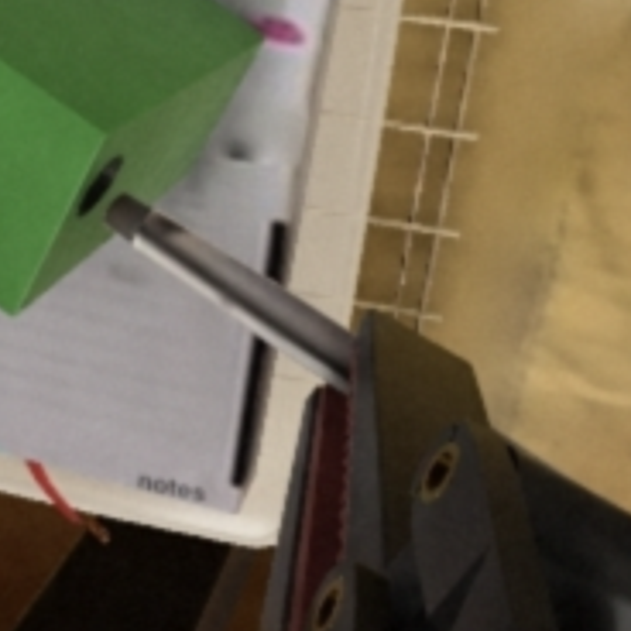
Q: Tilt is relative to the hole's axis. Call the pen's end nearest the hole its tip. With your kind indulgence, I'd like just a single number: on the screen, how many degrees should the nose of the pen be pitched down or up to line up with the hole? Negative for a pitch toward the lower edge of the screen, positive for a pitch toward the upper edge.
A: +2°

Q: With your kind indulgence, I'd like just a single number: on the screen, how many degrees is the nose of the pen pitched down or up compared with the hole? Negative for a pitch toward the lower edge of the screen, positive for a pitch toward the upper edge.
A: -2°

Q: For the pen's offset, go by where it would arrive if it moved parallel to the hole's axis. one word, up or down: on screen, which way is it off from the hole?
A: down
